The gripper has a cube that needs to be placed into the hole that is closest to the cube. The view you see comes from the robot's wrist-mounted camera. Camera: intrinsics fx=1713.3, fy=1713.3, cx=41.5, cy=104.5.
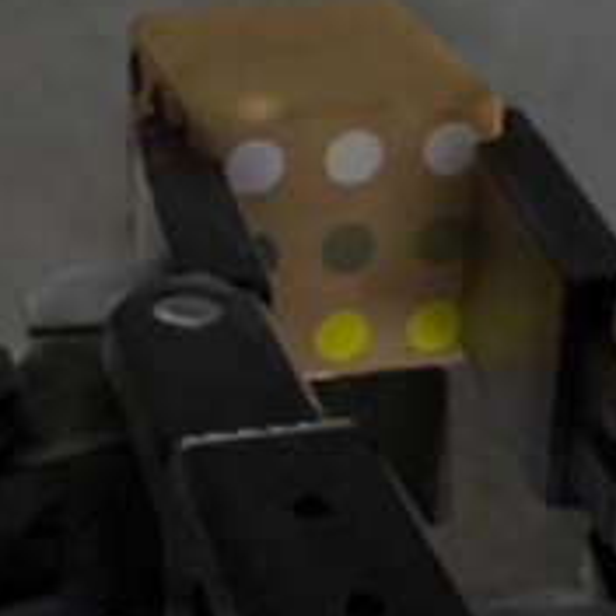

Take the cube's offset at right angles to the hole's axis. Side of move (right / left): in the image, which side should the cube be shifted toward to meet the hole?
Right
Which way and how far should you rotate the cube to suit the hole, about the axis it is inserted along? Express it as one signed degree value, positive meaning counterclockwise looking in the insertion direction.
-22°
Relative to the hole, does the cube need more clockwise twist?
Yes.
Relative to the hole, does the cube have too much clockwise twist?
No.
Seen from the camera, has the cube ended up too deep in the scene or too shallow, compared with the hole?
Too shallow
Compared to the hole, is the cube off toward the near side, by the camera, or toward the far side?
Toward the near side, 2.3 mm.
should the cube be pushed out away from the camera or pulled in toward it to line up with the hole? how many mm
pushed out away from the camera, 2.3 mm
